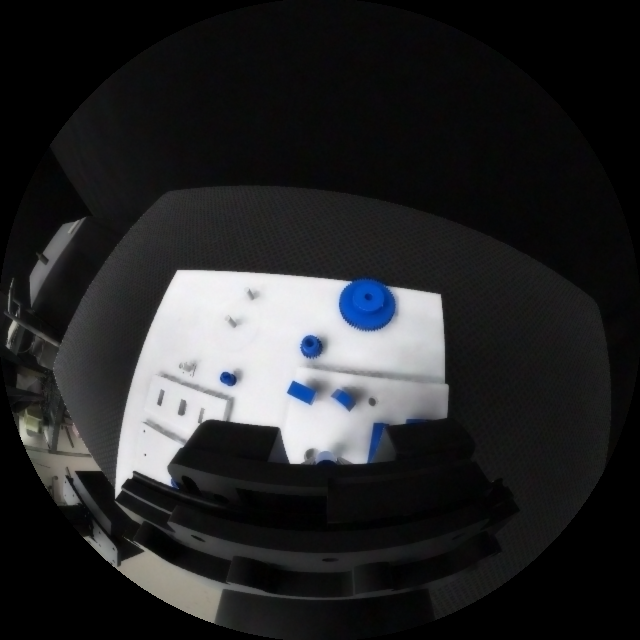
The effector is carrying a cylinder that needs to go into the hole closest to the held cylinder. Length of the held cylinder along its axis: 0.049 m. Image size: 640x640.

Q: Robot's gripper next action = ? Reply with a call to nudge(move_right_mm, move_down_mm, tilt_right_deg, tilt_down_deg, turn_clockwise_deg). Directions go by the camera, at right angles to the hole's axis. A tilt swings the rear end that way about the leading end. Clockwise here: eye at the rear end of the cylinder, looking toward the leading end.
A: nudge(-11.2, -0.2, -3, 1, 0)
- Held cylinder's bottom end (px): (325, 459)
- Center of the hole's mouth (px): (313, 457)
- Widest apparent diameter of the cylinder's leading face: 19 px
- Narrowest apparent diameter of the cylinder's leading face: 18 px
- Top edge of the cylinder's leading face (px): (325, 450)
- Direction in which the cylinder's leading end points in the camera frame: [0.01, 0.45, 0.89]
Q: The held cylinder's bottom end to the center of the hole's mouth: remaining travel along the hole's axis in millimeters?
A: Hard to tell from nearly end-on: probably 0 to 18 mm. A side view would settle it.
